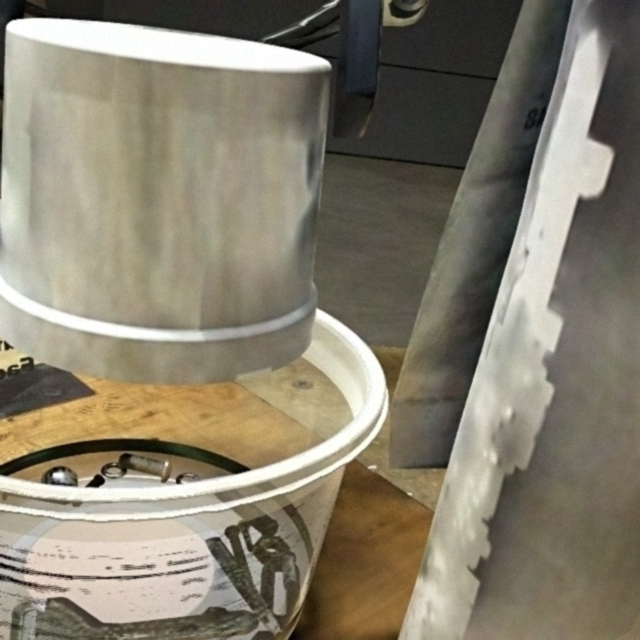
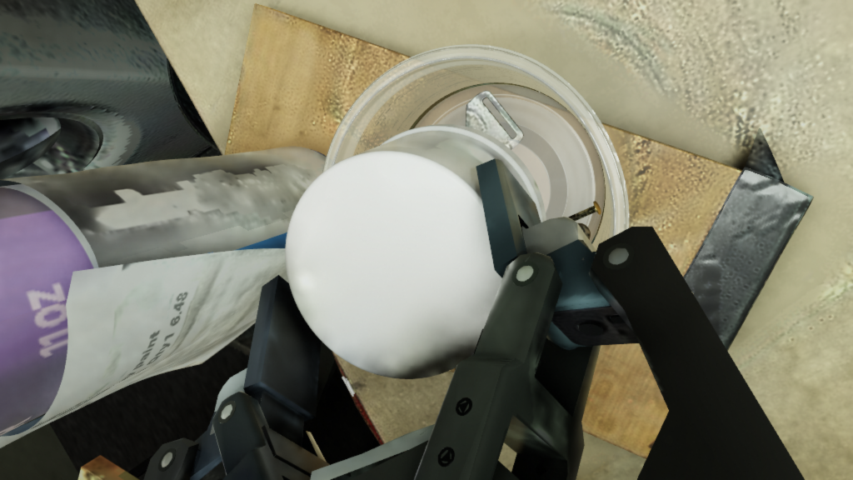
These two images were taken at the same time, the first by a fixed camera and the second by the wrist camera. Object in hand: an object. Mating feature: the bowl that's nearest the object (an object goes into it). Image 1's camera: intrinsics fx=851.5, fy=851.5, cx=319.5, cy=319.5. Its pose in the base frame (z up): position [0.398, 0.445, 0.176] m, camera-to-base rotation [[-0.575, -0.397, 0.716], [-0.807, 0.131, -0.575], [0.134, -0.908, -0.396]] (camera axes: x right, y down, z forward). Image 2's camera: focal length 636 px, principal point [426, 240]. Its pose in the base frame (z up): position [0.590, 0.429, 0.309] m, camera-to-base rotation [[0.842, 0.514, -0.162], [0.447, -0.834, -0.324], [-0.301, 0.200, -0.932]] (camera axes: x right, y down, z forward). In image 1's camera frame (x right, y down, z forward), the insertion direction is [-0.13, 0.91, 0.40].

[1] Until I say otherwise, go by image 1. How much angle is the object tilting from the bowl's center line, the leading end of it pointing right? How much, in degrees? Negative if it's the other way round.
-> 0

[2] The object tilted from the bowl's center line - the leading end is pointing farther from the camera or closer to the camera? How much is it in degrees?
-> Closer, 2 deg

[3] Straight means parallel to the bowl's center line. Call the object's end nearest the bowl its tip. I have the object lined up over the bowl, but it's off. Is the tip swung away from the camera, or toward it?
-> Toward the camera.
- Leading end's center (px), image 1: [158, 314]
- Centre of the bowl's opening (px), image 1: [133, 350]
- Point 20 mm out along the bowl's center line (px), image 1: [138, 268]
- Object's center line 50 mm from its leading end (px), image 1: [173, 87]
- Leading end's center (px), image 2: [446, 224]
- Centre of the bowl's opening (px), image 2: [462, 212]
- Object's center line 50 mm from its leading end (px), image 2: [400, 262]
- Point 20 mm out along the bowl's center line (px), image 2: [448, 221]
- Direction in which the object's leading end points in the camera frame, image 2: [0.28, -0.23, 0.93]
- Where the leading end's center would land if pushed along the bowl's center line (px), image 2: [452, 220]
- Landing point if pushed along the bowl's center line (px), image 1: [155, 350]

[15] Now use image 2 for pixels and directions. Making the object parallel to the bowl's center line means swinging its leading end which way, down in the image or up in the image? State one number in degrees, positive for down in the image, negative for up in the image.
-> 2

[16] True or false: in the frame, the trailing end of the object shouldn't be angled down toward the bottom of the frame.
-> True

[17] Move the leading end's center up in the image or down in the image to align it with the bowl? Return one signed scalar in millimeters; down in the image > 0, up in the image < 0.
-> -3.2

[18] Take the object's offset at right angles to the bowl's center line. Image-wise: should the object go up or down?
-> Up

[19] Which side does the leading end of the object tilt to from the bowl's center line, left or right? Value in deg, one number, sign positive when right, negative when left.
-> -1

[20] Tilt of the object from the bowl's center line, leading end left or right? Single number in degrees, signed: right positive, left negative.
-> -1
